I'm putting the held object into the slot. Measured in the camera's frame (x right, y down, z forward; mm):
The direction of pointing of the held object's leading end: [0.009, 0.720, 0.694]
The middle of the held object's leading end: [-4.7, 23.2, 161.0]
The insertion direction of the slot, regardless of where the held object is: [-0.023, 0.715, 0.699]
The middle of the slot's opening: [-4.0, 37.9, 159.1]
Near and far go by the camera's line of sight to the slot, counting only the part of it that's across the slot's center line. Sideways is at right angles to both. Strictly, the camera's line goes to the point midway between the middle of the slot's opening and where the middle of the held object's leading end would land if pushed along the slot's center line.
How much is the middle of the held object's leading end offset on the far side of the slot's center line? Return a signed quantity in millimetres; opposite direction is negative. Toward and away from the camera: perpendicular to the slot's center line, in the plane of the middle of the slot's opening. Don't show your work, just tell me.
11.6
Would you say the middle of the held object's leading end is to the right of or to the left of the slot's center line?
left
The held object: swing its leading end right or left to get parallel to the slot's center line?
left
